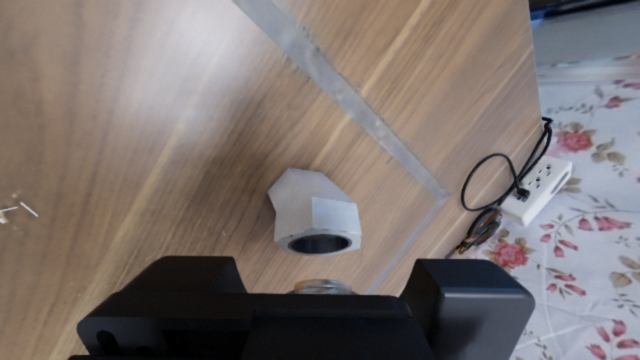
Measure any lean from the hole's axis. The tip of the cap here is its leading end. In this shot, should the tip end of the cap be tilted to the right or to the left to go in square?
It should be tilted to the left.
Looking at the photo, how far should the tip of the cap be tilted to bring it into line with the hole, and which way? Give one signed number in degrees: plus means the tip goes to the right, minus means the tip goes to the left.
-4°
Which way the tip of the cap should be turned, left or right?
It should be turned to the left.
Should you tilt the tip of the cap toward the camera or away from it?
toward
